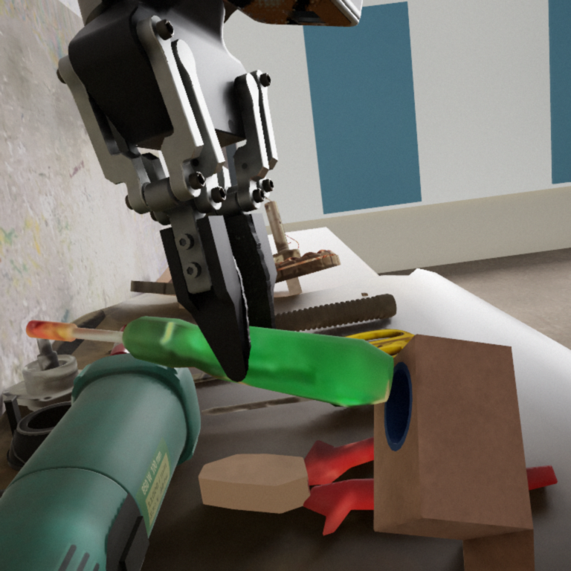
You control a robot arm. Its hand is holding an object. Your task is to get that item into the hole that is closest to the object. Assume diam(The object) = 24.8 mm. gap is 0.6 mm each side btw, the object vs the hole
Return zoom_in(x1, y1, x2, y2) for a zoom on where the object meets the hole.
zoom_in(110, 250, 430, 570)
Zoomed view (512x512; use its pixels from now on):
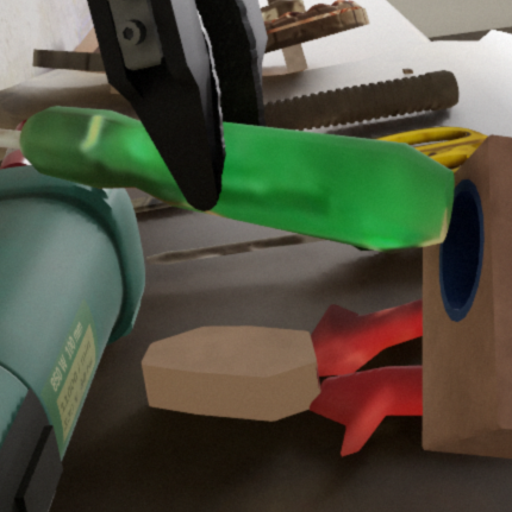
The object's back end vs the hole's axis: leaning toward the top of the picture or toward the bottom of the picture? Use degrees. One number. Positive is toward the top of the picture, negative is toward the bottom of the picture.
+2
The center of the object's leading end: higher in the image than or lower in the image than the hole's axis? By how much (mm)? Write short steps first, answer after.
Leading end at (447, 206), hole at (459, 249)
Gap along the axis ≈ 4.3 mm
Pushed straight in, it lands at (466, 208)
Its miss has a component of 41.2 px toward the top of the picture
Scale that way ≈ 4.58 px/mm
Offset = 41.2 / 4.58 = 9.0 mm
=> Higher, 9.0 mm
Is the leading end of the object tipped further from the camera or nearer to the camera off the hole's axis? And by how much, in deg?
Nearer, 26°
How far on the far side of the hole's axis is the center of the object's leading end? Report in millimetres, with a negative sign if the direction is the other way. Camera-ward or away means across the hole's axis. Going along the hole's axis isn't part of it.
-2.1
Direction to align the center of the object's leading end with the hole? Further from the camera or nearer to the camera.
Further
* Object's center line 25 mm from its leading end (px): (339, 189)
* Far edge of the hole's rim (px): (442, 245)
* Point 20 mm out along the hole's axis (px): (371, 238)
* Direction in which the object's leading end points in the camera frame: [0.93, 0.10, -0.35]
